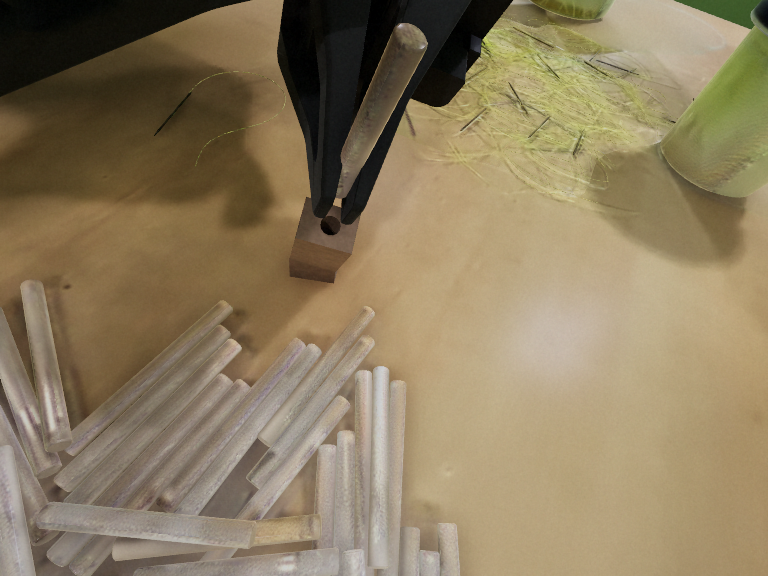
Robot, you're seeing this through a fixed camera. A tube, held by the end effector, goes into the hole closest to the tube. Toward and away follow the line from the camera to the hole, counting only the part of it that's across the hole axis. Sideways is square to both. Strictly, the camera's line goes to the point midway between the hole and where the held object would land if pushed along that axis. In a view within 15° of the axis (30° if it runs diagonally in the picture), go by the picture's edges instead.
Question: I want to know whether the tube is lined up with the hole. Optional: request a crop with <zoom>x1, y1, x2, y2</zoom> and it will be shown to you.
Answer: <zoom>230, 130, 380, 280</zoom>
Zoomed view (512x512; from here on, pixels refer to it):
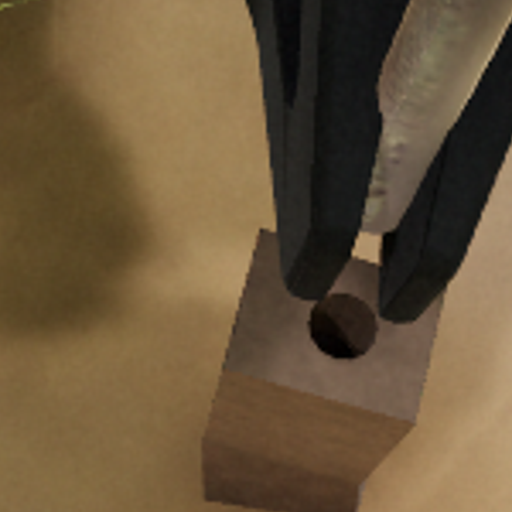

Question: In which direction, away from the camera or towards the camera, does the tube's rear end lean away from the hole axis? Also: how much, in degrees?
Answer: away, 10.1 deg

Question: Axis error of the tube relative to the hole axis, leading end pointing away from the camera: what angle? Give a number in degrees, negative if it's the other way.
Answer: -10.1

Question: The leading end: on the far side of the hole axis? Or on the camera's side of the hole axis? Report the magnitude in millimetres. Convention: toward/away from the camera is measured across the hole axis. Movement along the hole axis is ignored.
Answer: far side, 1 mm

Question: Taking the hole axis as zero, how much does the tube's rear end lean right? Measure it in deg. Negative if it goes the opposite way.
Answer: 0.4

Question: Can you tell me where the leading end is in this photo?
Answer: (367, 202)

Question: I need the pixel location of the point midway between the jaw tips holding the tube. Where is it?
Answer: (366, 287)

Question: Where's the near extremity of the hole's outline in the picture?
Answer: (328, 356)

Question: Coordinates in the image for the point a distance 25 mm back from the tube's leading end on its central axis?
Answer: (455, 21)

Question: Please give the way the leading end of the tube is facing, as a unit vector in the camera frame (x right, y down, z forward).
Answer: [-0.36, 0.30, 0.89]

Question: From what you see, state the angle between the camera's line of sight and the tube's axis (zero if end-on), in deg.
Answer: 34.8 deg

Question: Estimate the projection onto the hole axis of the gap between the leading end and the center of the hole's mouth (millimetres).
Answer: 28 mm

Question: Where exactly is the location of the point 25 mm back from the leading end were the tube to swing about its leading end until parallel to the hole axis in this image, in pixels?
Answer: (429, 66)

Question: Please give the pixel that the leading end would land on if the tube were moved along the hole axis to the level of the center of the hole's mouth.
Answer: (321, 303)
